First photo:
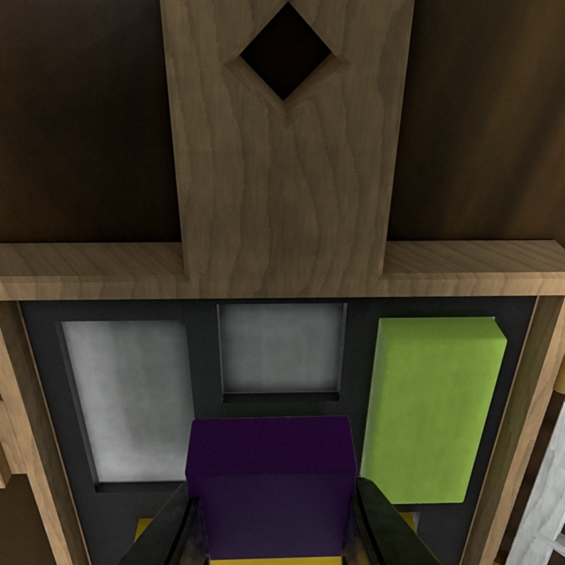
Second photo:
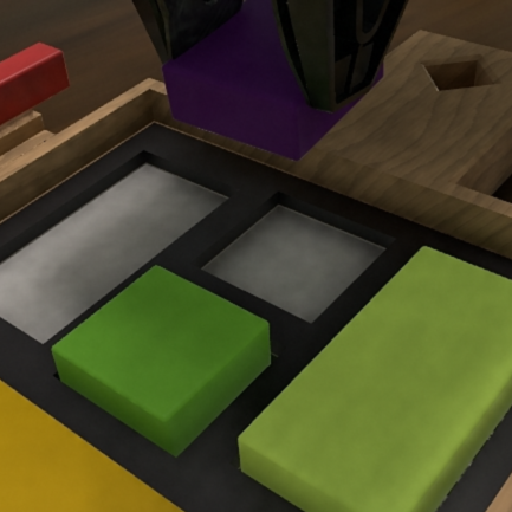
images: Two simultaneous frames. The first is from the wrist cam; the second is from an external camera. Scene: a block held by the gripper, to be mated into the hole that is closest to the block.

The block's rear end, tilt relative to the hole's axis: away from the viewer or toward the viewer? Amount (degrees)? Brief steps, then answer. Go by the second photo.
If it were straight, the block would be seen about 61° from end-on
It's seen about 56° from end-on
Its rear end leans 61 - 56 = 5° toward the viewer, so its leading end points away from the viewer
Answer: Toward, 5°
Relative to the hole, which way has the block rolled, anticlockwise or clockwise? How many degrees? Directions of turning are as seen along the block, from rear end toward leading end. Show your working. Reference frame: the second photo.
Across its leading end, its midline runs from (217, 81) to (344, 119)
Matched to the hole, that would run from (218, 80) to (343, 119)
So it's rolled about 1° anticlockwise
Answer: Anticlockwise, 1°
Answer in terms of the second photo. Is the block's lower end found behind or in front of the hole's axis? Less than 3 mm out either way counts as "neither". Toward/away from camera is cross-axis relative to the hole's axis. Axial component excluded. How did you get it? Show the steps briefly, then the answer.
The second photo: leading end at (277, 99), hole at (293, 251)
The first photo: leading end at (272, 463), hole at (281, 355)
Let g be the gap along the axis, d the offset away from the second photo's camera, and s the offset to the right in the second photo
s ≈ -2.0 mm
In the second photo it looks 26.9 mm out along the axis: 0.77 g + 0.64 d = 26.9
In the first photo it looks 19.9 mm out along the axis: 0.62 g - 0.65 d - 0.44 s = 19.9
Solving: g = 33.1 mm, d = 2.3 mm
Answer: neither
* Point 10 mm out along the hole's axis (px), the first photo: (283, 383)
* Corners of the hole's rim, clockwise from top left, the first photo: (216, 304), (347, 302), (339, 401), (222, 403)
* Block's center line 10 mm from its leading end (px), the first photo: (272, 513)
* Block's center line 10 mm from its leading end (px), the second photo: (272, 48)
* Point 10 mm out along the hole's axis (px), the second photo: (292, 211)
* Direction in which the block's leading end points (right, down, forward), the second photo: [0.16, 0.69, 0.71]
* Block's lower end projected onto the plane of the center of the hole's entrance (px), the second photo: (283, 244)
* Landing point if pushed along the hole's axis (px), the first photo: (269, 354)
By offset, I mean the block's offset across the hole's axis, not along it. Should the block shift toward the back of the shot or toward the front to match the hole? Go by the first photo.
Toward the back
